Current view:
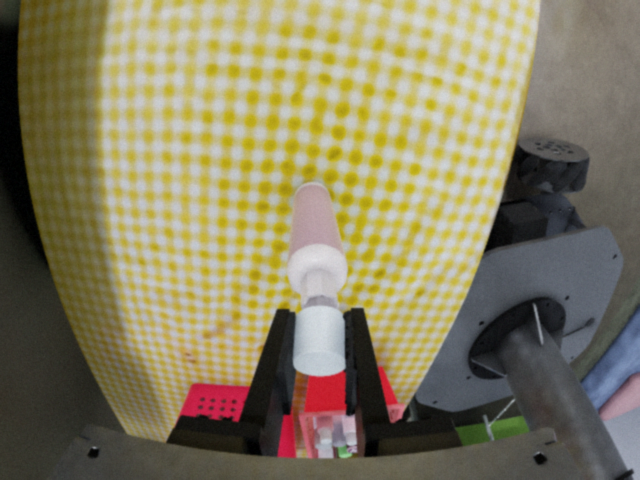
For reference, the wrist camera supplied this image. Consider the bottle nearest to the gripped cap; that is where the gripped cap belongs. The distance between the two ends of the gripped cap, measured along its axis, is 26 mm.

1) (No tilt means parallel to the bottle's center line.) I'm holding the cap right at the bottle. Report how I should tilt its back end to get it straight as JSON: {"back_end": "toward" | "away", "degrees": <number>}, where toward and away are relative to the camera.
{"back_end": "toward", "degrees": 10}
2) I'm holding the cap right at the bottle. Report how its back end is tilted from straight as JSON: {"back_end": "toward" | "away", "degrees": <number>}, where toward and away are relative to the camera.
{"back_end": "away", "degrees": 10}
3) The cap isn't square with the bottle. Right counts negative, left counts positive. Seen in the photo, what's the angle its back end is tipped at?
4°
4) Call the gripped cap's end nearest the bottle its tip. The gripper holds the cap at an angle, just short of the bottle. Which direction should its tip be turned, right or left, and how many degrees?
Left, 4 degrees
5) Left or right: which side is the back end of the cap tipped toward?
Left
